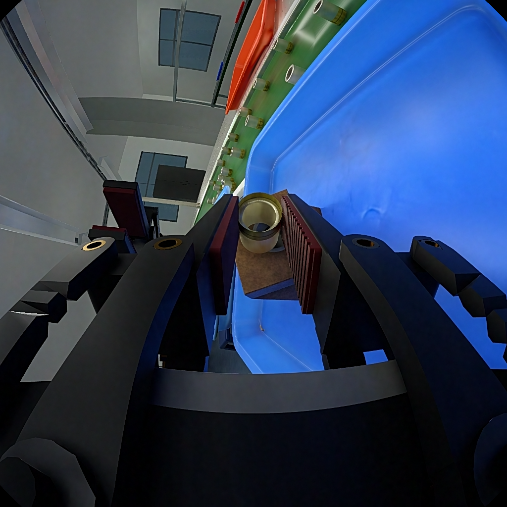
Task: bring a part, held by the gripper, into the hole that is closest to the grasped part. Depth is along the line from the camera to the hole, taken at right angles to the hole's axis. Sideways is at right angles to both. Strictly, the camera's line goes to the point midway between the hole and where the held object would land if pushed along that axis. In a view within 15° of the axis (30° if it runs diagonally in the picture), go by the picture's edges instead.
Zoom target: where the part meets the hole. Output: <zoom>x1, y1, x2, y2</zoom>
<zoom>220, 190, 320, 290</zoom>
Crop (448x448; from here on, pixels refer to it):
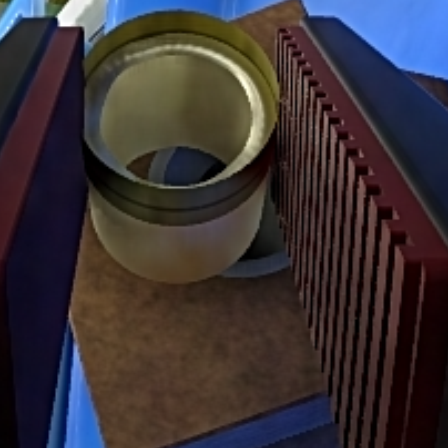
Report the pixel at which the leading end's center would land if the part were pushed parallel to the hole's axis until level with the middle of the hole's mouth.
[186, 221]
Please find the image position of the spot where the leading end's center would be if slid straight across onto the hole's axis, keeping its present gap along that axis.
[237, 161]
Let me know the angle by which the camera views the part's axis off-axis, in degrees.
24 degrees
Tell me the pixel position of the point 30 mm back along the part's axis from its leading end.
[176, 94]
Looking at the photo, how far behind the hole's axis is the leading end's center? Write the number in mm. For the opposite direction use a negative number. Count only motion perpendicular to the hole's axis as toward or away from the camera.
-2
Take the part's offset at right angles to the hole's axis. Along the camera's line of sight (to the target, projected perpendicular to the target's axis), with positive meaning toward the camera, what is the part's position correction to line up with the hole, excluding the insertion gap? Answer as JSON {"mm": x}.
{"mm": -2}
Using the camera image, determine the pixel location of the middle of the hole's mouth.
[245, 180]
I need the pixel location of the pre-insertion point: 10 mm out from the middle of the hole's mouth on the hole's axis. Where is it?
[232, 151]
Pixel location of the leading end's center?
[176, 204]
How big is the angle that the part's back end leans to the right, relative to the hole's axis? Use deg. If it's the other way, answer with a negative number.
12
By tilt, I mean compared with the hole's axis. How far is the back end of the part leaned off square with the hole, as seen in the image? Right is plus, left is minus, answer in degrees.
12°
